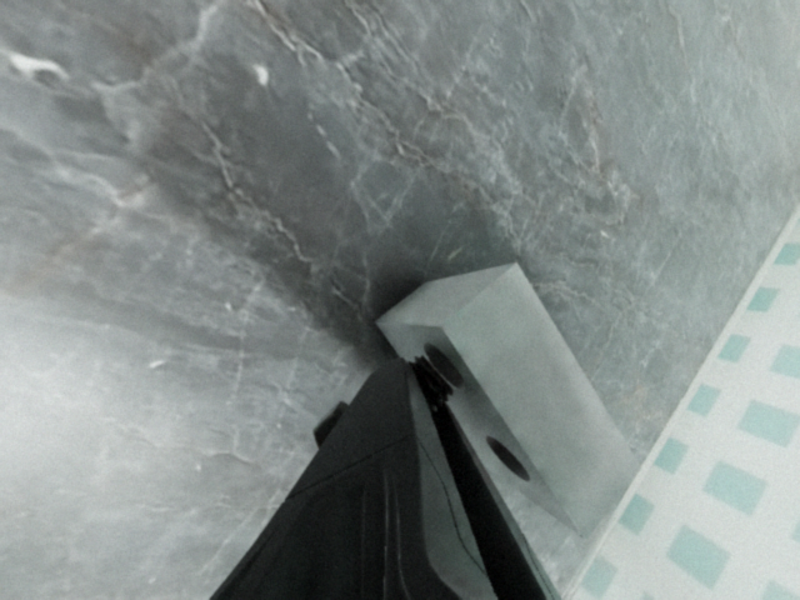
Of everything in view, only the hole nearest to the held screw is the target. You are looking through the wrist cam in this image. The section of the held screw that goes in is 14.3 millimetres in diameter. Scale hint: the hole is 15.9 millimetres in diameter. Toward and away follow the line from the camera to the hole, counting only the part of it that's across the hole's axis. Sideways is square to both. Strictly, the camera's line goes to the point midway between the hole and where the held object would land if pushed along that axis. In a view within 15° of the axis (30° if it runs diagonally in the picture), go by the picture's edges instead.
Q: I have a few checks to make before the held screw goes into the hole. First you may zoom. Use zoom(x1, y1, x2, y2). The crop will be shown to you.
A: zoom(390, 300, 520, 430)
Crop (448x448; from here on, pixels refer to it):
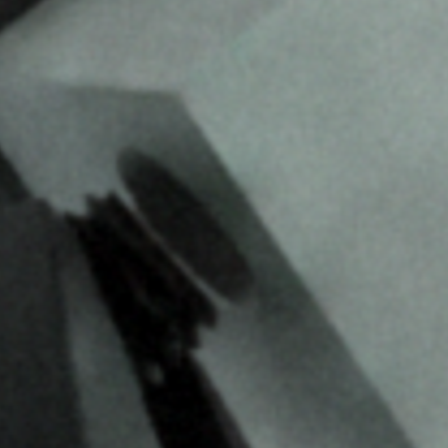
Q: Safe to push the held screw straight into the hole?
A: No. Tilt the held screw's tail end 15 degrees towards the camera, pivoting on its leading end. Shift the held screw 2.3 mm away from the camera. Then push it straight in.
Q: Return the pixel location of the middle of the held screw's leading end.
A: (167, 250)
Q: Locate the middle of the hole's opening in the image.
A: (184, 227)
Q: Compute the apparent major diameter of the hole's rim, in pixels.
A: 207 px
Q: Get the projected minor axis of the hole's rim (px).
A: 55 px
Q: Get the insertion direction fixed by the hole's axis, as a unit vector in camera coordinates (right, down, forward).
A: [0.76, -0.58, 0.29]
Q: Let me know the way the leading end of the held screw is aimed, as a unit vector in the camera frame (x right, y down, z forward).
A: [0.75, -0.66, 0.04]
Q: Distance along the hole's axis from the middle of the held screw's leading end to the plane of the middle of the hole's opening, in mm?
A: 2.8 mm
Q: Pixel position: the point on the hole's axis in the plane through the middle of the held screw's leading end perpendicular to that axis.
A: (158, 250)
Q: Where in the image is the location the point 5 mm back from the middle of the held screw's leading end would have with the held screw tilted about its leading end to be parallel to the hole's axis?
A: (118, 293)
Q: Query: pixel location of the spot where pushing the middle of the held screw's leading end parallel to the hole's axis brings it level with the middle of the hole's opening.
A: (193, 226)
